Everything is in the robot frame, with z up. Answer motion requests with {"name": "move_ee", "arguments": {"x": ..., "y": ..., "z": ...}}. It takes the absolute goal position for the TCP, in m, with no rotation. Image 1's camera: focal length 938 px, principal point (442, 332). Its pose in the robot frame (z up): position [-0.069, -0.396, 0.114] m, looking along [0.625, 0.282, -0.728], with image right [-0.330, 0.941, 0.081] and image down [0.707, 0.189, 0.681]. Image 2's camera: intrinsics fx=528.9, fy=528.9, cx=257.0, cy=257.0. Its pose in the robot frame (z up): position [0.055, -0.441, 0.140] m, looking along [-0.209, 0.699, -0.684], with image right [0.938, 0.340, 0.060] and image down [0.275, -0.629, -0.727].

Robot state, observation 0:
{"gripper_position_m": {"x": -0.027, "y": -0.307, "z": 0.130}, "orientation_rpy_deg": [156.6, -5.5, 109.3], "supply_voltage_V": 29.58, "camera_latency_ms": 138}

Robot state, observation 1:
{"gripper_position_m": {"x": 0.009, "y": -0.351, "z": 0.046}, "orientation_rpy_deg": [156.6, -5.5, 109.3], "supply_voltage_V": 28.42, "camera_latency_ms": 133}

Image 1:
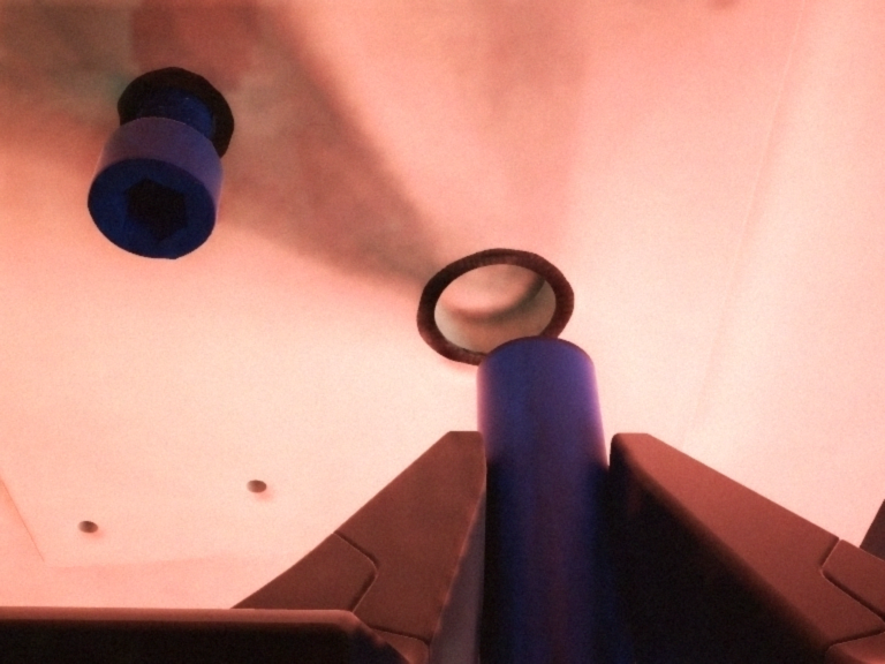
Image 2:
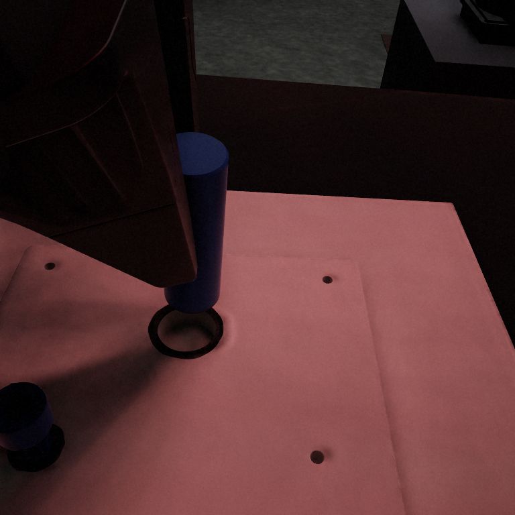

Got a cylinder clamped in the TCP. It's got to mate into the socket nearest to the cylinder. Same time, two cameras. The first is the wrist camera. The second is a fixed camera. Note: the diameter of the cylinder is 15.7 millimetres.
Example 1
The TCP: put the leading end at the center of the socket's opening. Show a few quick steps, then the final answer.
Now at {"x": 0.009, "y": -0.351, "z": 0.046}
Move by {"x": 0.000, "y": -0.004, "z": -0.011}
x: 0.009 + 0.000 = 0.009
y: -0.351 - 0.004 = -0.355
z: 0.046 - 0.011 = 0.035
So: {"name": "move_ee", "arguments": {"x": 0.009, "y": -0.355, "z": 0.035}}
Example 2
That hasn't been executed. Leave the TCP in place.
{"name": "move_ee", "arguments": {"x": 0.009, "y": -0.351, "z": 0.046}}
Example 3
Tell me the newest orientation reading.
[156.6, -5.5, 109.3]
